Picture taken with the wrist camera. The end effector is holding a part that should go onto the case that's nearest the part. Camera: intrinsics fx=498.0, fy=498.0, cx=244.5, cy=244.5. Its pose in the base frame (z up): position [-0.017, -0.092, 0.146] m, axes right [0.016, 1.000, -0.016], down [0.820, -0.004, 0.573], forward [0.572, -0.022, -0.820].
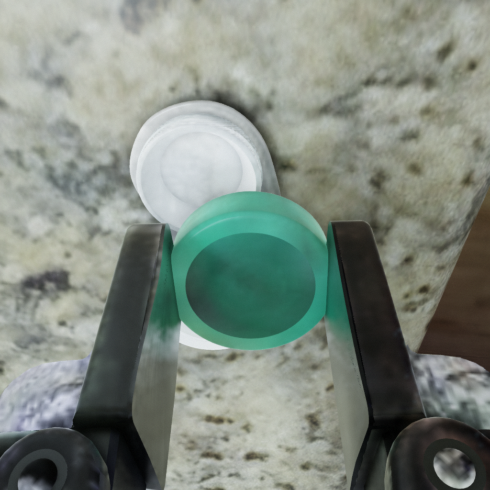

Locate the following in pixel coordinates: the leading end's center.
(250, 261)
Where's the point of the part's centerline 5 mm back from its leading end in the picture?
(250, 276)
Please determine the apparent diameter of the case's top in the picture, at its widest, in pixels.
127
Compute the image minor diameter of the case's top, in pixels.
111
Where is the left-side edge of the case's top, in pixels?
(135, 178)
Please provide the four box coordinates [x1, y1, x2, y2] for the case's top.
[135, 124, 261, 236]
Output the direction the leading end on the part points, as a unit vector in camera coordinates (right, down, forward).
[0.01, -0.51, 0.86]
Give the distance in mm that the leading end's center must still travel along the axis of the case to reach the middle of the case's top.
16.0 mm
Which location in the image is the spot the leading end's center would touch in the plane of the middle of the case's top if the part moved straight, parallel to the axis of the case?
(251, 218)
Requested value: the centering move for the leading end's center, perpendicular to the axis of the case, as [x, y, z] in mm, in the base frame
[-8.5, -11.1, 0.0]
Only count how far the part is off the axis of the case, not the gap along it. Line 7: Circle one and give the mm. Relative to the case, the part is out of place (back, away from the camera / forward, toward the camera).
Back, away from the camera, 7.1 mm
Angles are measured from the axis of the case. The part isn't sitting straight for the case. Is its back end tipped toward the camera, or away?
Toward
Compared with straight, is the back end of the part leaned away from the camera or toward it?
Toward the camera
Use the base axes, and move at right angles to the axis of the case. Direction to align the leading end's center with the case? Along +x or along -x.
-x
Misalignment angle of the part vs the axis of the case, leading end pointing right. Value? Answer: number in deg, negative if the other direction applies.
0
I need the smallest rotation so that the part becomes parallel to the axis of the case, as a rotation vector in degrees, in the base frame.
[0, 4, 0]
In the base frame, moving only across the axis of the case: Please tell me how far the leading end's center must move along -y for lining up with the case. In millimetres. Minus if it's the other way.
11.1
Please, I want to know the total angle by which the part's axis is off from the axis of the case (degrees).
4
